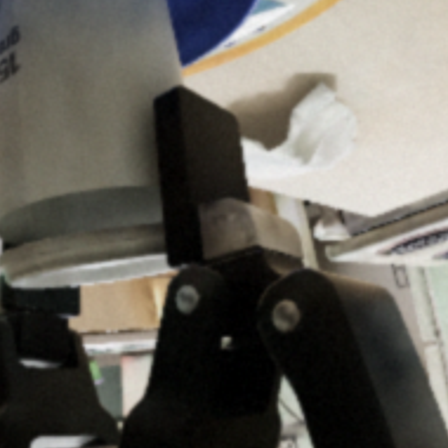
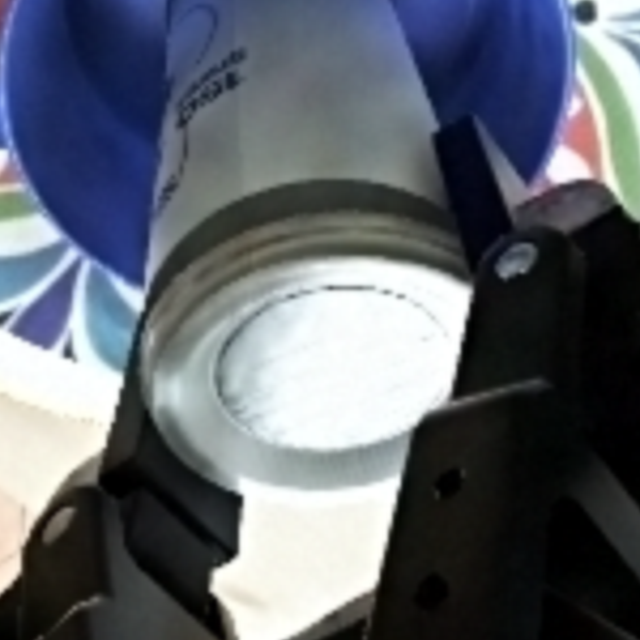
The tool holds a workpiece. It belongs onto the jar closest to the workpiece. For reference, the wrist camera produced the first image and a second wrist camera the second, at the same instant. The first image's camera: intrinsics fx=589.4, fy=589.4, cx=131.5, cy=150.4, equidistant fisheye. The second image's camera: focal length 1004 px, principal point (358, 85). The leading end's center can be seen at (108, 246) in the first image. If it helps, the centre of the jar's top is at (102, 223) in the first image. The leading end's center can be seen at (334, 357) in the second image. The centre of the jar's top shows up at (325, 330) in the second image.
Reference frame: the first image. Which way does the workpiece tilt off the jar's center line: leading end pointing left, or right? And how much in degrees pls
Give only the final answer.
left, 0.7 degrees

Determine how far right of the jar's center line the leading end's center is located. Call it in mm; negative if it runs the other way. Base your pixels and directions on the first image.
0.6

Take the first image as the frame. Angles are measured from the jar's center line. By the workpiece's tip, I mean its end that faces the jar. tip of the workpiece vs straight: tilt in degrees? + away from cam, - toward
-5.2°

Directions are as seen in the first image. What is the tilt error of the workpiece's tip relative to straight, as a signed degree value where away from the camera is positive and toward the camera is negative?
-5.2°
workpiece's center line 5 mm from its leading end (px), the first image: (111, 268)
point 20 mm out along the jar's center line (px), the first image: (114, 309)
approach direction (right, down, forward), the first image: [-0.14, -0.92, 0.38]
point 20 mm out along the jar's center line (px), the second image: (340, 445)
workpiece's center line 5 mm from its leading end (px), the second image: (338, 387)
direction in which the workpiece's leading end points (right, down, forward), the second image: [-0.11, -0.55, 0.83]
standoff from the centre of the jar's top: 5.6 mm
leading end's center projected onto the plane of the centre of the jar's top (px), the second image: (330, 328)
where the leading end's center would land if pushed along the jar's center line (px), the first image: (105, 222)
